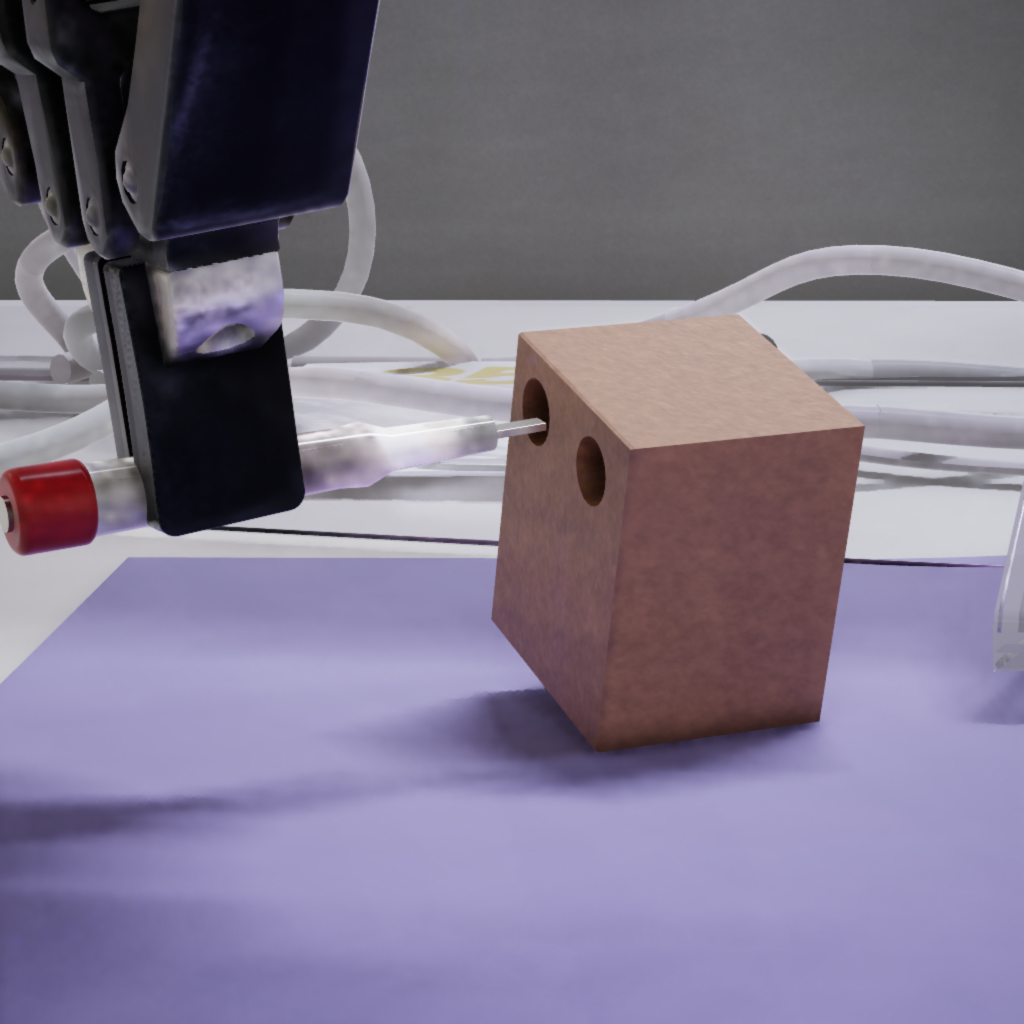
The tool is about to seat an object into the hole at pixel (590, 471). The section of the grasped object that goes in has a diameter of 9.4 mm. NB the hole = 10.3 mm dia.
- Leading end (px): (542, 424)
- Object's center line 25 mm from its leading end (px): (385, 450)
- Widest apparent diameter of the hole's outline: 71 px
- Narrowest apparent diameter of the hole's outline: 29 px
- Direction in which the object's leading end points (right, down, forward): [0.90, -0.16, 0.41]
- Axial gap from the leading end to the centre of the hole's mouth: 4.8 mm
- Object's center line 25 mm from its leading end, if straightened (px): (381, 439)
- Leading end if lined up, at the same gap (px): (560, 474)
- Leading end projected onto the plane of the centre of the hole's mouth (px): (572, 421)

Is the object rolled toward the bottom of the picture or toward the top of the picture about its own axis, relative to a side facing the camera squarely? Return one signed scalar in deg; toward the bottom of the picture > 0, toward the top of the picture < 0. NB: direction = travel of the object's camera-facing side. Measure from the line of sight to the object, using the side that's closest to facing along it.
20

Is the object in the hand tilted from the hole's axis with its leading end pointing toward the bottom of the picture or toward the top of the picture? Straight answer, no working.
Up

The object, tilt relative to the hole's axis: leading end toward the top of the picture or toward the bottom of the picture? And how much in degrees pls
4° up

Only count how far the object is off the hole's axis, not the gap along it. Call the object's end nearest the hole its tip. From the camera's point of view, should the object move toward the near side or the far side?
Toward the near side.

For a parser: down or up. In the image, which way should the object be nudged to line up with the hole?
down

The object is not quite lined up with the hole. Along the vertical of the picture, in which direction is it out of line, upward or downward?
Upward

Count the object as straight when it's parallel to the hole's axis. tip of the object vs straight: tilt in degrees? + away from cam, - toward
+2°

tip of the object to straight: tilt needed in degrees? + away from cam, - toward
-2°

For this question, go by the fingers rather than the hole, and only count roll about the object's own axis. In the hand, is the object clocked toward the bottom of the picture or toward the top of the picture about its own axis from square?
Down
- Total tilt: 4°
